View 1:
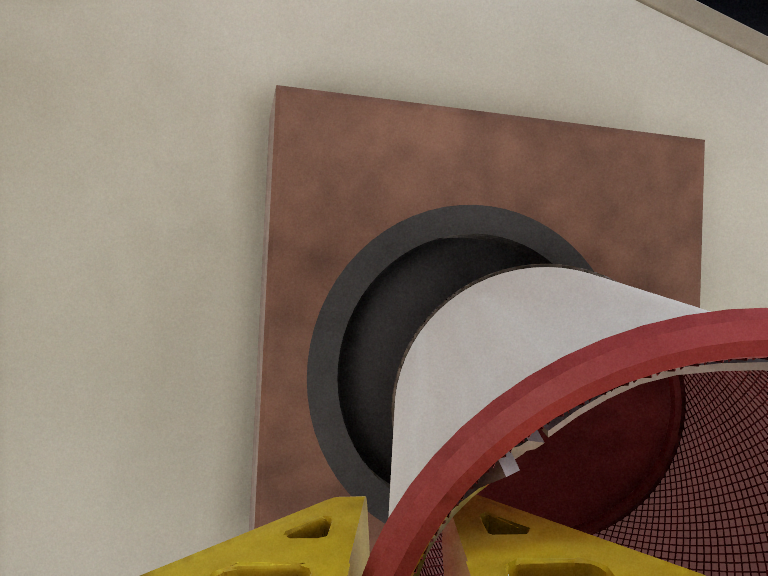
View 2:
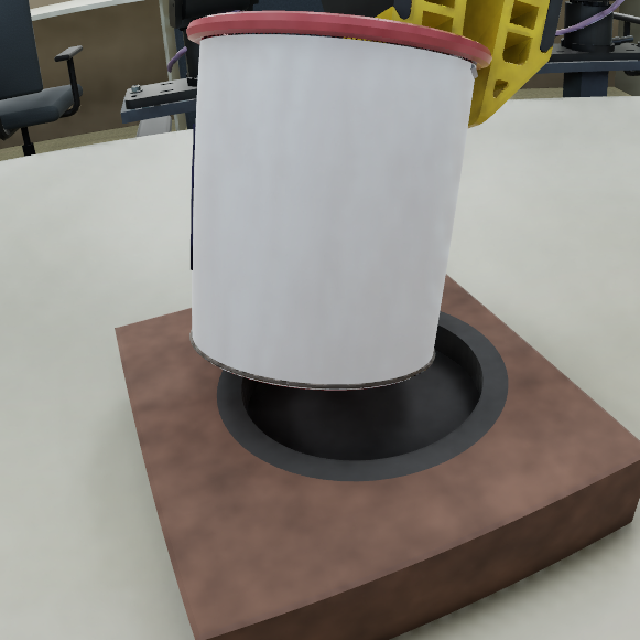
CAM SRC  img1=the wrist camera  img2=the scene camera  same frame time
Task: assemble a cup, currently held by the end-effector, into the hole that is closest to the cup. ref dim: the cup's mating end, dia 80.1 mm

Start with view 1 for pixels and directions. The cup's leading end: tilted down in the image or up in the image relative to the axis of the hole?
up
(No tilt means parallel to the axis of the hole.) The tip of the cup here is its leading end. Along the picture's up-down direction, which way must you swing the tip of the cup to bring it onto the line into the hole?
Downward
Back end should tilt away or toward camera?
away
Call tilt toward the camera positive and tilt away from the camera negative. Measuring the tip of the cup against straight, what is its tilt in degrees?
-10°
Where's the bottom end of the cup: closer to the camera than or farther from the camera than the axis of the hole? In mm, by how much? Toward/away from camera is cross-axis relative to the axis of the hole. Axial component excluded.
15 mm farther
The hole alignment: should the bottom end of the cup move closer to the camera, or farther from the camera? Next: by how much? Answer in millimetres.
15 mm closer
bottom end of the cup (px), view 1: (537, 408)
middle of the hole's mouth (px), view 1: (476, 373)
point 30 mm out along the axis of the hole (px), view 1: (524, 388)
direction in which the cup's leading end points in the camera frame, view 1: [0.01, -0.16, 0.99]
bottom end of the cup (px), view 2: (312, 344)
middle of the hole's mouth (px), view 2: (361, 375)
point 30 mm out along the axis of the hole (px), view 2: (356, 298)
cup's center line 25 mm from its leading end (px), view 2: (318, 270)
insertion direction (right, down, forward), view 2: [0.04, 0.86, 0.52]
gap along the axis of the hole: 12 mm
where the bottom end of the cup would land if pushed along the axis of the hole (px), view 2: (315, 374)
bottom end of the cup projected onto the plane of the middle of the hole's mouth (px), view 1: (517, 401)
